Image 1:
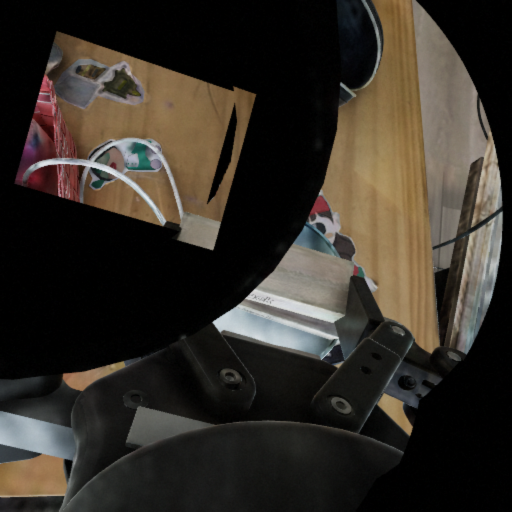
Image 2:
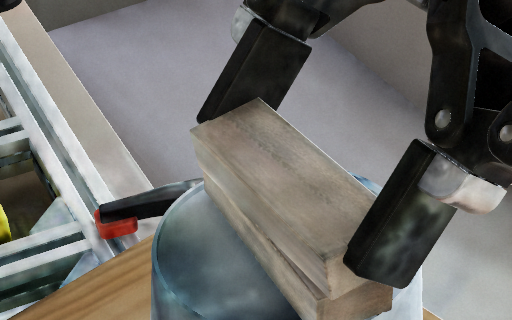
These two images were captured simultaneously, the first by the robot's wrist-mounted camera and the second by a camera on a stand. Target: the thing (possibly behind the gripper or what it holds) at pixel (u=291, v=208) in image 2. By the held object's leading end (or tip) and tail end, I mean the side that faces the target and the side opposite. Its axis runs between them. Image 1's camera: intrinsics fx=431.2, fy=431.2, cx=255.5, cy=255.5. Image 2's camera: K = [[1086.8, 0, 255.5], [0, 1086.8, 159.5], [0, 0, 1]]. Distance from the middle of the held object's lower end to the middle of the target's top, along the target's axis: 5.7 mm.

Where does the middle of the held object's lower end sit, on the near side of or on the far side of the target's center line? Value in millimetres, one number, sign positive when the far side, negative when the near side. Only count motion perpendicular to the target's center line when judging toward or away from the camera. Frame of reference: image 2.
-7.1
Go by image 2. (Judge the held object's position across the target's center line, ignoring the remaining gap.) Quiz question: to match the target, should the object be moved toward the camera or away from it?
Away from it
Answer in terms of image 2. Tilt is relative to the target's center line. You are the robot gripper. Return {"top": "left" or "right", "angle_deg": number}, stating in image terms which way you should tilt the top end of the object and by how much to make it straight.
{"top": "right", "angle_deg": 9}
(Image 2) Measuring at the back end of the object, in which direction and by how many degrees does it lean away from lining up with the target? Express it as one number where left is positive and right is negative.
+9°
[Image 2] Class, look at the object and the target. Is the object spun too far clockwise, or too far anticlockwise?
anticlockwise
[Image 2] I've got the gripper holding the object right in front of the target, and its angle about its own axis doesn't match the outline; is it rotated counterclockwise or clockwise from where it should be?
It's rotated 4° counterclockwise from where it should be.
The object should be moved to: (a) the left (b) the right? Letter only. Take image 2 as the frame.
a
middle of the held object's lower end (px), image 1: (257, 274)
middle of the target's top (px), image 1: (268, 286)
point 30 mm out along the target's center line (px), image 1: (281, 274)
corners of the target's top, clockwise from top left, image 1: (197, 233), (354, 286), (340, 339), (178, 285)
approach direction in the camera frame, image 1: [-0.14, 0.22, 0.97]
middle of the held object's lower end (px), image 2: (295, 209)
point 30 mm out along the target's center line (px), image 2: (290, 125)
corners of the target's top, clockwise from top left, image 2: (199, 153), (270, 131), (397, 272), (316, 302)
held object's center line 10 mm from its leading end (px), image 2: (290, 182)
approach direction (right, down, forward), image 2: [0.02, 0.80, 0.60]
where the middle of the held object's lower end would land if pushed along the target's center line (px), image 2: (295, 224)
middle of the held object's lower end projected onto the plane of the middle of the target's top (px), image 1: (256, 276)
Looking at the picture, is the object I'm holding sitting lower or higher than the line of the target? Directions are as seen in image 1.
higher
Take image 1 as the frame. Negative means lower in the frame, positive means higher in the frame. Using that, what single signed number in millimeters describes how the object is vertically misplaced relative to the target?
+4.2 mm
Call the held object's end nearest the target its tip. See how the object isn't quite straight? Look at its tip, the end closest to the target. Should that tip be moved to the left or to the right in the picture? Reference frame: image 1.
Right
